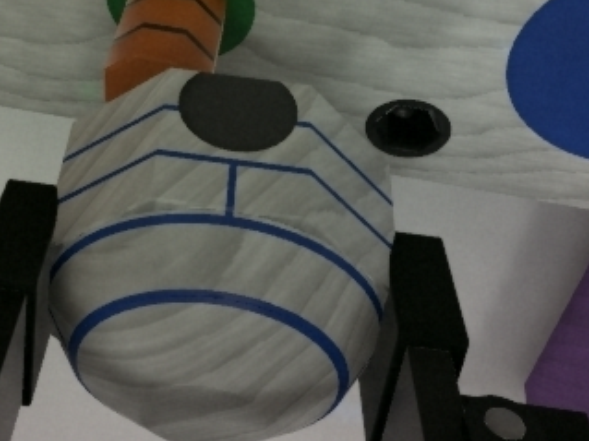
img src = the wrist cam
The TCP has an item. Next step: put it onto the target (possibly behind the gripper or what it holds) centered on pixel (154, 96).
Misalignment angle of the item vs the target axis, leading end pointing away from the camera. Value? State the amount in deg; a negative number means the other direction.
0

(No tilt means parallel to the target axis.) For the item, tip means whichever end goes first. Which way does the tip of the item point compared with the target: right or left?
Left

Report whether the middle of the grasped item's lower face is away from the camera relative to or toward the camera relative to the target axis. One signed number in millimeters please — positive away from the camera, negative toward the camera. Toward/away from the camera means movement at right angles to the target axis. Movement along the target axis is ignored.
-5

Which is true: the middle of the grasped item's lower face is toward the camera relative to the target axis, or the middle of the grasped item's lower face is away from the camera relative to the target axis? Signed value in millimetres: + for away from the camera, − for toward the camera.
-5
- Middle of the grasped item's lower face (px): (223, 183)
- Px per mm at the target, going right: 7.0
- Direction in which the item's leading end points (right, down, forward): [0.12, -0.65, 0.75]
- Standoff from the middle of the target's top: 17 mm
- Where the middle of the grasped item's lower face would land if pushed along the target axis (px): (239, 88)
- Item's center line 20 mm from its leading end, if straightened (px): (198, 321)
